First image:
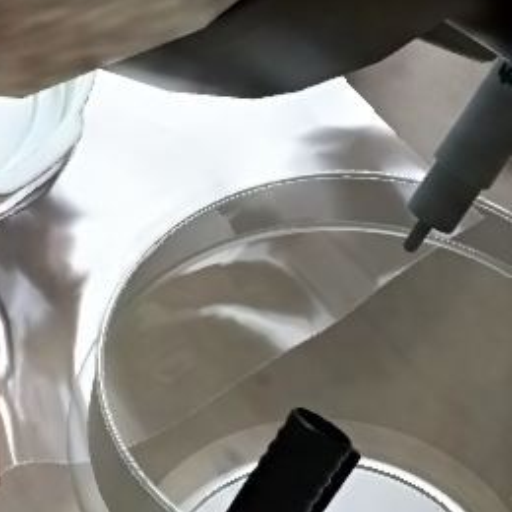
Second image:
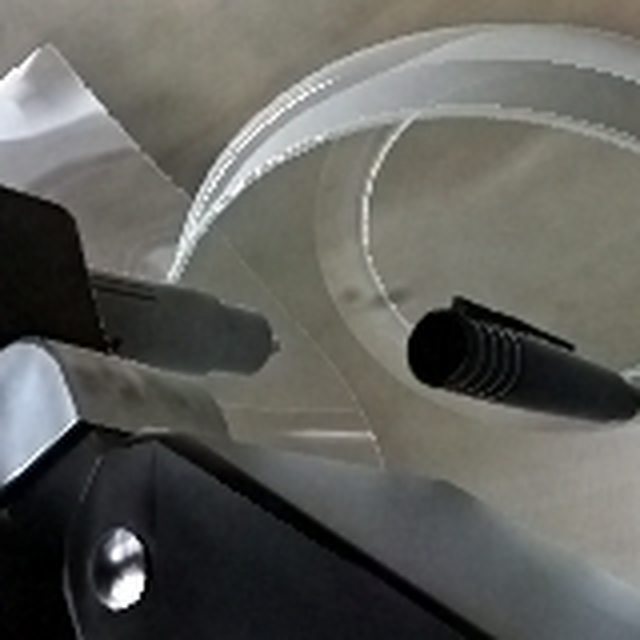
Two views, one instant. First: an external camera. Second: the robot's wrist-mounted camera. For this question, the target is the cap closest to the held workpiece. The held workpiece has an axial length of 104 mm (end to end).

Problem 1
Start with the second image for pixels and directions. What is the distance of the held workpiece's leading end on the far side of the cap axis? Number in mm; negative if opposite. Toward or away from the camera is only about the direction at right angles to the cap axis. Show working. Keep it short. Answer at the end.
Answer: The second image: leading end at (277,347), cap at (437,347)
The first image: leading end at (406,251), cap at (323,426)
Let g be the gap along the axis, d the offset away from the second image's camera, and s the offset downward in the second image
s ≈ 6.2 mm
In the second image it looks 19.6 mm out along the axis: 0.64 g + 0.77 d - 0.02 s = 19.6
In the first image it looks 32.4 mm out along the axis: 0.98 g + 0.19 d - 0.08 s = 32.4
Solving: g = 34.1 mm, d = -2.7 mm
Answer: -2.7

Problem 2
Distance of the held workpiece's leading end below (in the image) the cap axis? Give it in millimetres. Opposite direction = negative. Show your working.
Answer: Leading end at (277,347), cap at (437,347)
Gap along the axis ≈ 34.2 mm
Pushed straight in, it lands at (440,390)
Its miss has a component of 40.4 px down in the image
Scale that way ≈ 6.55 px/mm
Offset = 40.4 / 6.55 = 6.2 mm
Answer: 6.2

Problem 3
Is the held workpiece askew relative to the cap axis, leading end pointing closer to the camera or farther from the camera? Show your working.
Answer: If it were straight, the held workpiece would be seen about 47° from end-on
It's seen about 37° from end-on
Its back end leans 47 - 37 = 10° closer to the camera, so its leading end points farther from the camera
Answer: farther

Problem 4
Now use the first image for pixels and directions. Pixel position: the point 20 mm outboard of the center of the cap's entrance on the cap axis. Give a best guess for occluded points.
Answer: (386,331)

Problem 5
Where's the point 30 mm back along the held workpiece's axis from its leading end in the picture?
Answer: (506,105)

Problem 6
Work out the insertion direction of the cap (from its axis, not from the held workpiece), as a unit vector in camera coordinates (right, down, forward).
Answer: [-0.51, 0.83, 0.25]

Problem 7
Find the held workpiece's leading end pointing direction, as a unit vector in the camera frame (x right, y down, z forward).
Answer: [-0.47, 0.78, 0.41]

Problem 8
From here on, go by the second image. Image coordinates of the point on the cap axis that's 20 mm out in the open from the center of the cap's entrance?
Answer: (348,321)

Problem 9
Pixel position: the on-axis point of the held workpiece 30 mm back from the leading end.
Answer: (121,320)

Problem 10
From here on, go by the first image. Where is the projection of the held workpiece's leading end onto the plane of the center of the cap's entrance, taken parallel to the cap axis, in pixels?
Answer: (297,416)
